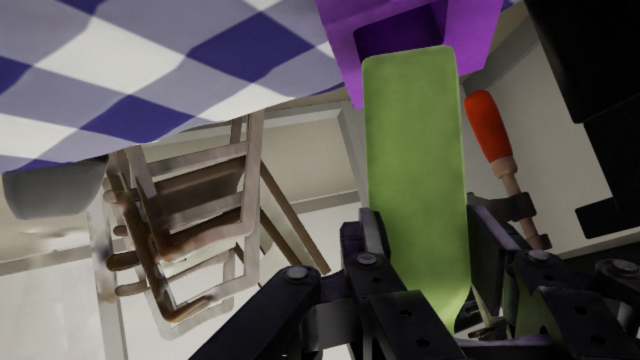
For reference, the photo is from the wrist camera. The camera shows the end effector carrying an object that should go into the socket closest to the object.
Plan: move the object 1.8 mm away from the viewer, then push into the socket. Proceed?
No. Tilt the object's rear end 14° to the right and 6° toward the viewer, pivoting on its leading end. Turn it 9° clockwise, as seen from its rear end. Then make that move, and guide it straight in.

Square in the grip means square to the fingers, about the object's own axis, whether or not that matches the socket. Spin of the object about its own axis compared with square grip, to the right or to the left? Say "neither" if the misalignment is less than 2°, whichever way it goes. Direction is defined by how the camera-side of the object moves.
left

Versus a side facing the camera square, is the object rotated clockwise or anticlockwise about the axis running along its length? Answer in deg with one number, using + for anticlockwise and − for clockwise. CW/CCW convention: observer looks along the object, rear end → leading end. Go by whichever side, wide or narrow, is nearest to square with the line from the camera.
7
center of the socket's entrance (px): [401, 37]
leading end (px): [411, 62]
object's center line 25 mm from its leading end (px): [415, 128]
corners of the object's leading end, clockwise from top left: [361, 55], [451, 41], [456, 67], [379, 78]
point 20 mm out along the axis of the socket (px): [417, 84]
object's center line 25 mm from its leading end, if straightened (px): [432, 123]
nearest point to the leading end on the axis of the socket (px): [410, 64]
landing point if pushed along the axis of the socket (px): [402, 35]
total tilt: 16°
